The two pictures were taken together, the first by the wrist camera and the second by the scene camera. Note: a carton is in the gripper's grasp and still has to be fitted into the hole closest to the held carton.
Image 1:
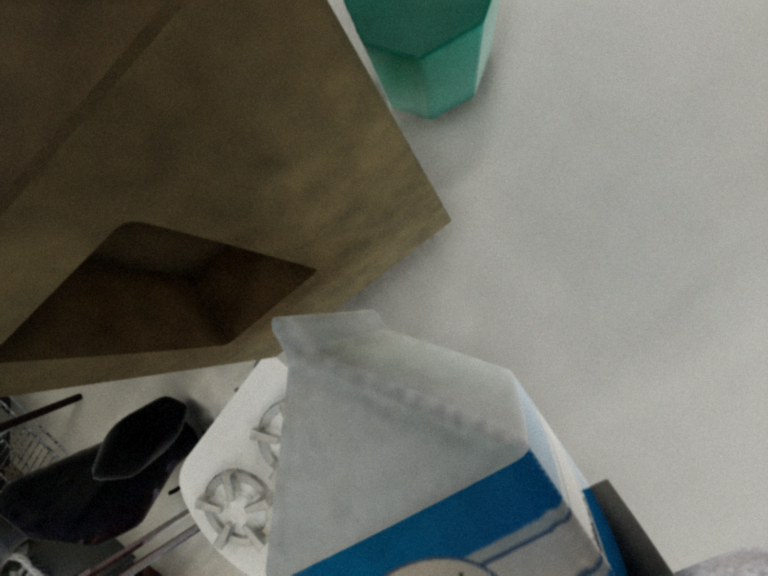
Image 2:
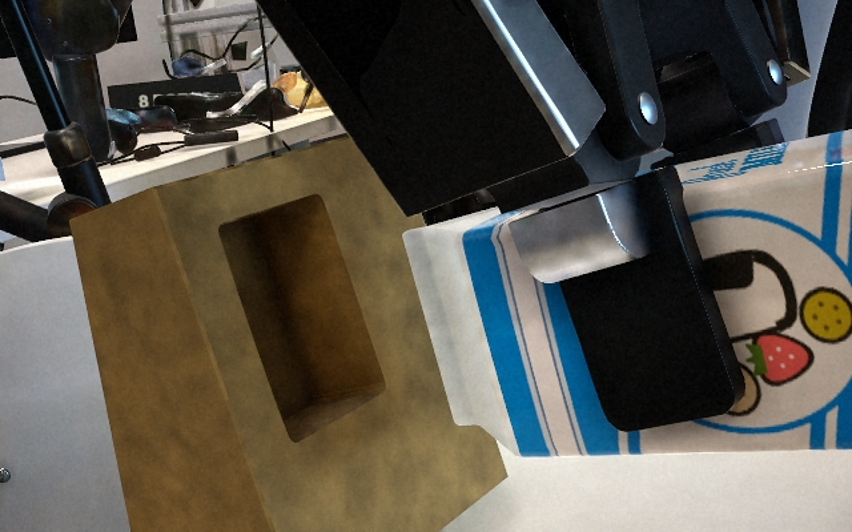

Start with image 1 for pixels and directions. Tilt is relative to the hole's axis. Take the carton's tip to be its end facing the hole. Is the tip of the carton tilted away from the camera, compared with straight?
No
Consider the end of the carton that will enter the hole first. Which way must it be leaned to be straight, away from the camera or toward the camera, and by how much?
Away from the camera, 4°
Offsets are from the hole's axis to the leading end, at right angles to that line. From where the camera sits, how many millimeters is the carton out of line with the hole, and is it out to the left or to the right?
20.8 mm, to the right
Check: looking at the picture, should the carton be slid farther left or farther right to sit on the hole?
Farther left
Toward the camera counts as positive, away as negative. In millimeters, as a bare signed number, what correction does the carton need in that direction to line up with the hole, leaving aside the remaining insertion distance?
0.7
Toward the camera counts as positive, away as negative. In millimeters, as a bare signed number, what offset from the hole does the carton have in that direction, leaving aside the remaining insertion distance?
-0.7
